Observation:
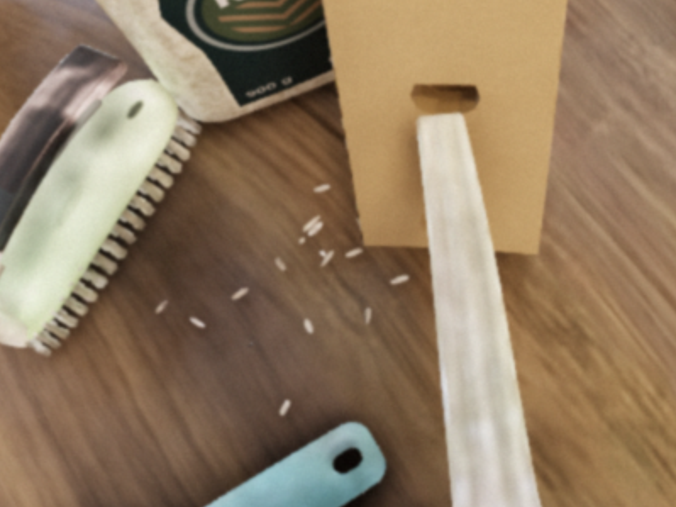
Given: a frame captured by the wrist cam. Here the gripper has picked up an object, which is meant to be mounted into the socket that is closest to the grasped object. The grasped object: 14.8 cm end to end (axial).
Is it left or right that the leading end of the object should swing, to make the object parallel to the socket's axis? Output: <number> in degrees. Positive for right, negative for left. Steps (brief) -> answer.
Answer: Leading end at (440, 119)
50 mm back along its center line: (470, 308)
If it were straight, that would be at (412, 279)
The difference has a component of 63.8 px right
At about 5.69 px/mm, that's 63.8 / 5.69 = 11.2 mm
Its tail end leans asin(11.2 / 50) = 13° that way, so its leading end points left
Answer: 13

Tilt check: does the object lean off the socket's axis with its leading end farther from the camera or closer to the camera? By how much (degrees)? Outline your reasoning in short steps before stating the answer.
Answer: If it were straight, the object would be seen about 35° from end-on
It's seen about 45° from end-on
Its tail end leans 45 - 35 = 10° farther from the camera, so its leading end points closer to the camera
Answer: closer, 10°
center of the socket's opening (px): (445, 100)
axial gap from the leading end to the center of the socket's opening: 7.9 mm
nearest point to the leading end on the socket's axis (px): (442, 118)
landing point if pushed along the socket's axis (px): (443, 101)
